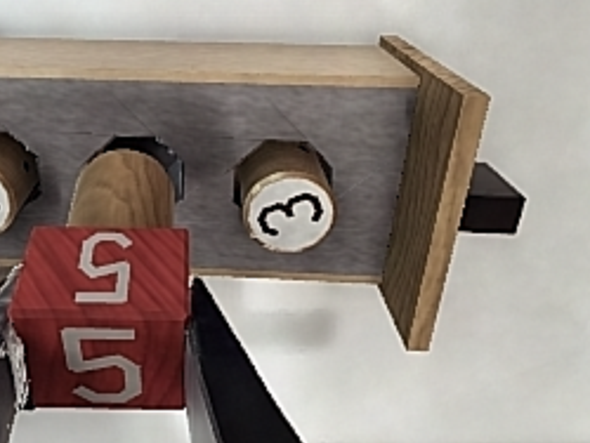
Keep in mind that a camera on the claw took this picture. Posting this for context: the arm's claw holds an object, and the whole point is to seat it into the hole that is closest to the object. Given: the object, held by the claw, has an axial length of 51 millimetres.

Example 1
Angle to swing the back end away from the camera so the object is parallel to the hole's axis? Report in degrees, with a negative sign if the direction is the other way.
-12
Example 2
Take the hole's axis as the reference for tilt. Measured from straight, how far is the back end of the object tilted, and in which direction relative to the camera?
12°, away from the camera
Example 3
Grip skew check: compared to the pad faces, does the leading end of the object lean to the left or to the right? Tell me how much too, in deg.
right, 1°
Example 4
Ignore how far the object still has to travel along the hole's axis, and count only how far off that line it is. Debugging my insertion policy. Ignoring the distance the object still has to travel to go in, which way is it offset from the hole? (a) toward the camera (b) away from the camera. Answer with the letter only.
a
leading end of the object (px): (126, 182)
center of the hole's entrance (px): (136, 179)
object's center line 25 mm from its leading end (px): (117, 257)
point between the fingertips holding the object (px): (110, 301)
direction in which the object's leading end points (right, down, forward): [0.02, -0.60, 0.80]
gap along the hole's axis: 26.4 mm
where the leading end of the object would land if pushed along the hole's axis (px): (138, 143)
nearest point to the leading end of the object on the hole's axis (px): (123, 224)
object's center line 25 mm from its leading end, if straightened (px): (109, 235)
